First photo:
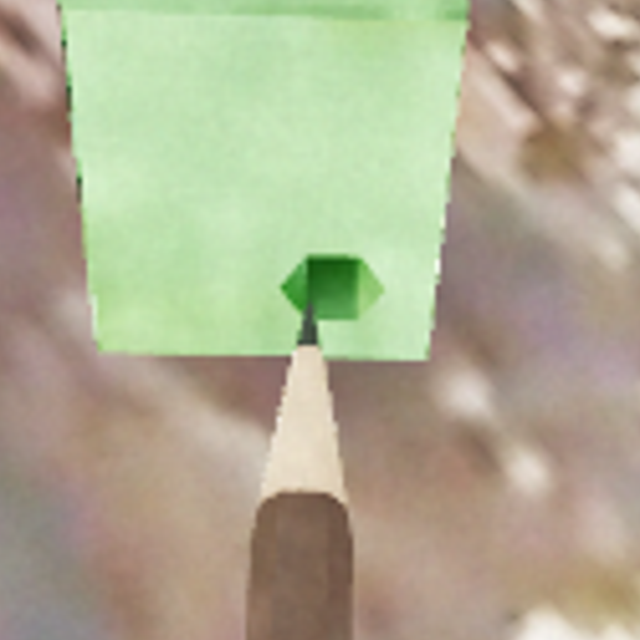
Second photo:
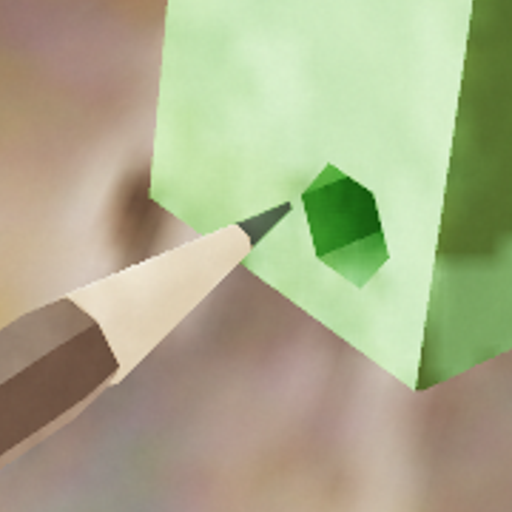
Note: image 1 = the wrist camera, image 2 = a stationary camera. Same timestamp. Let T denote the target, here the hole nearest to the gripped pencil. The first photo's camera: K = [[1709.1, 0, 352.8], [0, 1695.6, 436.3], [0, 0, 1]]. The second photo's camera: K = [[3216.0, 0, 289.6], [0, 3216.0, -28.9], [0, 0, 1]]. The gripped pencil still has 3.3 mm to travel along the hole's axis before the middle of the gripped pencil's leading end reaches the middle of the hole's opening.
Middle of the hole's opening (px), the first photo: (332, 288)
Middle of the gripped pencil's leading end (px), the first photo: (309, 304)
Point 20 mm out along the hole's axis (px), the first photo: (332, 499)
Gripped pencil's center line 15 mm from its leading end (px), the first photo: (303, 490)
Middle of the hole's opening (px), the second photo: (344, 226)
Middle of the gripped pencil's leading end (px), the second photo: (289, 205)
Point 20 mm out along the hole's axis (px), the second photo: (95, 331)
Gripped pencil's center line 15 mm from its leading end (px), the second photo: (101, 331)
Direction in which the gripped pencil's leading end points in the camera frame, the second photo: [0.75, -0.47, 0.46]
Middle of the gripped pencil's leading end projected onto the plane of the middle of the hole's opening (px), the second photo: (328, 189)
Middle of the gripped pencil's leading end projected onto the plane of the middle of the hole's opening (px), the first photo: (310, 272)
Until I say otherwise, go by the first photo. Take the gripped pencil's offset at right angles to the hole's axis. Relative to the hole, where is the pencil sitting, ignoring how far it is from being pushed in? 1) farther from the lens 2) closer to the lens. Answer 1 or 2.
2
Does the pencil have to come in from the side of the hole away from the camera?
No
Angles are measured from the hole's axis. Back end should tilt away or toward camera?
toward
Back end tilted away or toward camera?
away
